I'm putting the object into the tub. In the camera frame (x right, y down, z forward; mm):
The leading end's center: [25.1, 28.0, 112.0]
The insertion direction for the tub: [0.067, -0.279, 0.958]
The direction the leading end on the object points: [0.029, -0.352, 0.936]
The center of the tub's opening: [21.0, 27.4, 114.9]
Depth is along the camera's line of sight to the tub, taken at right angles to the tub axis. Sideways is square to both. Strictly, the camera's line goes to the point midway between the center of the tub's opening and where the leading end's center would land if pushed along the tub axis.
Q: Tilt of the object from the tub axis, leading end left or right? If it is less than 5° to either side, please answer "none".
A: none
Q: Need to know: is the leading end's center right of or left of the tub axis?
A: Right
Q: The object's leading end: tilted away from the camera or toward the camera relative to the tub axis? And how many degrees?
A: Toward, 5°
